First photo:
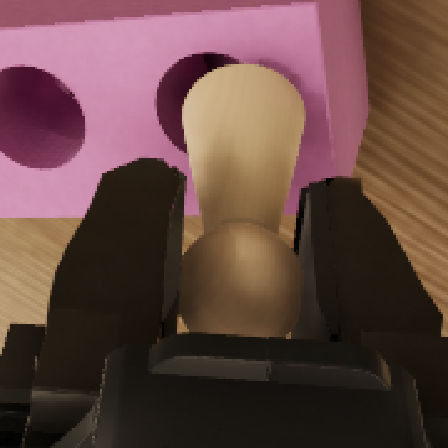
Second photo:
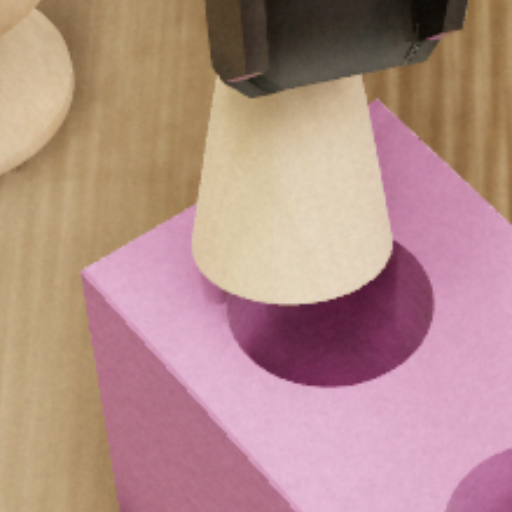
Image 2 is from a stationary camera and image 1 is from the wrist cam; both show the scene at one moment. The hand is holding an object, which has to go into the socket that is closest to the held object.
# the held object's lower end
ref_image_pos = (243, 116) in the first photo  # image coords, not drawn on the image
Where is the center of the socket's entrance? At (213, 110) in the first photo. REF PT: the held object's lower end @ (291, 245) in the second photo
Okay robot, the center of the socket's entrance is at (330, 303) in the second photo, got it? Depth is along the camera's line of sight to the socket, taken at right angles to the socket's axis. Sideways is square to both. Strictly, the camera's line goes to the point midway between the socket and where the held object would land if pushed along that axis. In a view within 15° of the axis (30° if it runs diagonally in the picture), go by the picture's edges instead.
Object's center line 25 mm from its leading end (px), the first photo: (241, 191)
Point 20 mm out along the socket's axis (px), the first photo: (187, 153)
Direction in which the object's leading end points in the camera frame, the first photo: [0.05, -0.58, 0.81]
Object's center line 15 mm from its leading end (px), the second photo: (289, 142)
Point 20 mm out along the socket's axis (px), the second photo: (326, 196)
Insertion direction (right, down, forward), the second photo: [0.07, 0.60, 0.80]
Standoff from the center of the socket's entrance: 4.4 mm
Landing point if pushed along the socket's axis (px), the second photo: (293, 267)
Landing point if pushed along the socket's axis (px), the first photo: (248, 107)
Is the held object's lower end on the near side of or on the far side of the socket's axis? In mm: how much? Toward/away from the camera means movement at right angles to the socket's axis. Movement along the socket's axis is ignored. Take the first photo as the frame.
Near side, 4.5 mm
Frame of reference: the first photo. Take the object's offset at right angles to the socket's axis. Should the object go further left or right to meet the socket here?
left
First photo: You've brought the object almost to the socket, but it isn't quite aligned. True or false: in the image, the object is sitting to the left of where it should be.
False
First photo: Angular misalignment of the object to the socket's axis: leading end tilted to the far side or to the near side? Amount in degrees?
Near side, 1°
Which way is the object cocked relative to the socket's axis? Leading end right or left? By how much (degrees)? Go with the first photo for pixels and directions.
Left, 14°
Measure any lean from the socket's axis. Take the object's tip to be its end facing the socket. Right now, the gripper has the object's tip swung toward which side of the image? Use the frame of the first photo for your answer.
Left
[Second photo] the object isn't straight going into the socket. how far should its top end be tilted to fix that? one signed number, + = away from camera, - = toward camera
-14°
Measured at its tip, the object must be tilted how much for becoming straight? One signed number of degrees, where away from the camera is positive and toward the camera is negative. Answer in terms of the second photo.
+14°
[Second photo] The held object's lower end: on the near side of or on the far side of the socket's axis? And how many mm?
Far side, 5.9 mm
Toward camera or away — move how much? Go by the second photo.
5.9 mm toward the camera.
